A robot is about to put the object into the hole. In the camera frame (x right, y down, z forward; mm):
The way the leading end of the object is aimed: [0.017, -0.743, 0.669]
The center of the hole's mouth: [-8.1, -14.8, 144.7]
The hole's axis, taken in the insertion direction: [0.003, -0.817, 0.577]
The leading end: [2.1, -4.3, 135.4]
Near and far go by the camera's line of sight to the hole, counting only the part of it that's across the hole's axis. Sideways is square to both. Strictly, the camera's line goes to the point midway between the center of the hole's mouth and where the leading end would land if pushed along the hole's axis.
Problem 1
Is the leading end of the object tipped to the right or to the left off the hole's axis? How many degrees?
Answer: 1 degree right
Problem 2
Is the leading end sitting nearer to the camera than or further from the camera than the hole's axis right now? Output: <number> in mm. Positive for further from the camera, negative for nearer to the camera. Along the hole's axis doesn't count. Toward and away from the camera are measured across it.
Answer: -2
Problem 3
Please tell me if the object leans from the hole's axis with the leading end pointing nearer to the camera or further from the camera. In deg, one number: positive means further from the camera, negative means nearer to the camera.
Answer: 7
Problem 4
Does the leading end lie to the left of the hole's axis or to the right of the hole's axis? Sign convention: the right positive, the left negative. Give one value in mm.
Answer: 10
